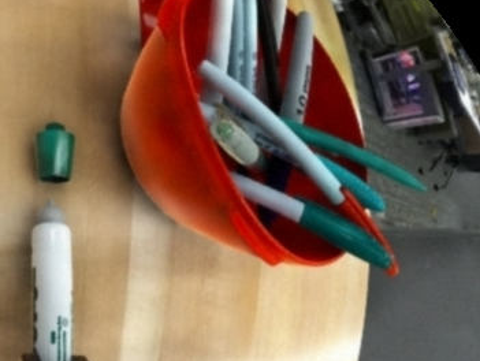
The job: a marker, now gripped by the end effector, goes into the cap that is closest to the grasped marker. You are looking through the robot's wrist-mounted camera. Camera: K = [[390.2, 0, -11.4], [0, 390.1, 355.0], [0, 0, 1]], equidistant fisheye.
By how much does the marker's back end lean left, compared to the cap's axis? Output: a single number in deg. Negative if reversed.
-3

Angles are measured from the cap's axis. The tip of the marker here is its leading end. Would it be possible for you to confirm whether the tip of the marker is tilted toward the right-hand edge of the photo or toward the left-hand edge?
It is tilted toward the left-hand edge.

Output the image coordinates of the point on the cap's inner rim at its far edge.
(54, 182)

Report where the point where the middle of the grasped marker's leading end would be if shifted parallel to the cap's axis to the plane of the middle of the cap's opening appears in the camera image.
(50, 179)

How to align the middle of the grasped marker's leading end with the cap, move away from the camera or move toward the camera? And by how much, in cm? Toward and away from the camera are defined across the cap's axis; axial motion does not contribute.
Can't tell exactly from this view: somewhere between 1.00 cm toward and 0.20 cm away. A closer look or another angle would help.

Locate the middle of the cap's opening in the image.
(54, 179)

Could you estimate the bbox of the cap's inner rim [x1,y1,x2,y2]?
[39, 175, 69, 182]

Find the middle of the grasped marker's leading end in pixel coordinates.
(50, 198)

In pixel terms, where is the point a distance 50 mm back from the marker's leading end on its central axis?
(52, 303)

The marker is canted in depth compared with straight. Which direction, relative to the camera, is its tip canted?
Away from the camera

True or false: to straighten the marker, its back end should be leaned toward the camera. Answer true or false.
false

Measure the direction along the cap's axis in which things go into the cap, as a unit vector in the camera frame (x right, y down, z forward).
[0.03, -0.98, -0.20]

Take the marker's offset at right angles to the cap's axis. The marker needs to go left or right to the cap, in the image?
Right

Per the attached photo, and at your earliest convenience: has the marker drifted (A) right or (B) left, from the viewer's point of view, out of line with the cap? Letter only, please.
B

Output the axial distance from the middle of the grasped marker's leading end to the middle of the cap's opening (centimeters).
0.96 cm
